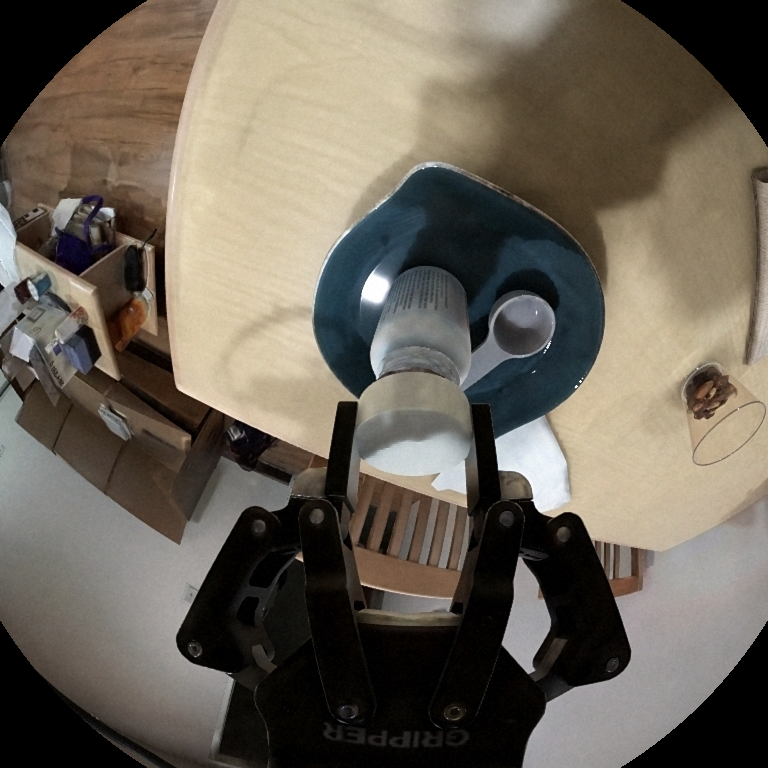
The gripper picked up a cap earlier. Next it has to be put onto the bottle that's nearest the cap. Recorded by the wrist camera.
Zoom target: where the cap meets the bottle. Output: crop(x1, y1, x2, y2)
crop(330, 300, 510, 480)
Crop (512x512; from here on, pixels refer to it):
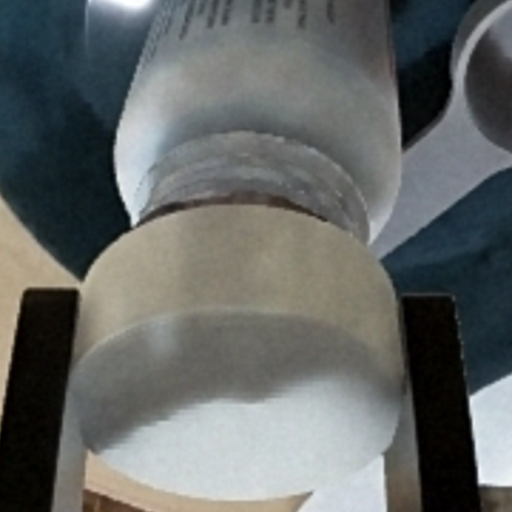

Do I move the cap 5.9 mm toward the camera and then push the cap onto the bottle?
Not yet. That move goes the wrong way. Swing the cap's rear end 6° left, pivoting on its leading end. Shift the cap 5.9 mm away from the camera. Then slide it straight on.
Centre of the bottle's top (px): (244, 281)
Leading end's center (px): (237, 320)
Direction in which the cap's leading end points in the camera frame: [0.07, -0.70, 0.71]
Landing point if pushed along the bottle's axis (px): (246, 254)
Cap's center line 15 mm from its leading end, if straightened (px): (224, 409)
